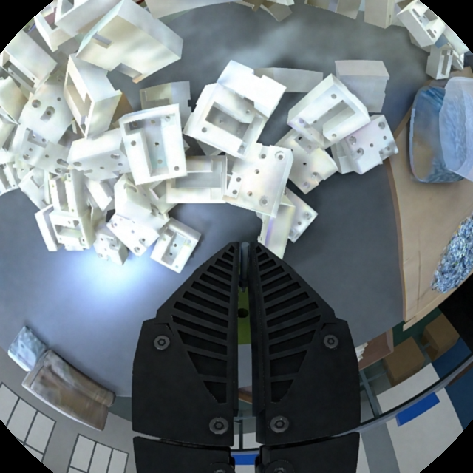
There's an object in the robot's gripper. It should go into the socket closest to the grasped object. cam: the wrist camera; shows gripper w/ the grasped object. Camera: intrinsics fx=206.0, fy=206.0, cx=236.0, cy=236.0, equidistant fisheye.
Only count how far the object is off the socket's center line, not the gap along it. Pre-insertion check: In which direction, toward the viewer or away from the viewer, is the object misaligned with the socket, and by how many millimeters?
Toward the viewer, 7 mm

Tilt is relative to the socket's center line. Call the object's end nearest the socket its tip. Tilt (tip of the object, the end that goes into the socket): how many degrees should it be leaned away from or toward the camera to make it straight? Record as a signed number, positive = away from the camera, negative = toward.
-6.0°

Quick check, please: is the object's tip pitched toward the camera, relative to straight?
No

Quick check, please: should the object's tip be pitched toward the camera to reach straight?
Yes
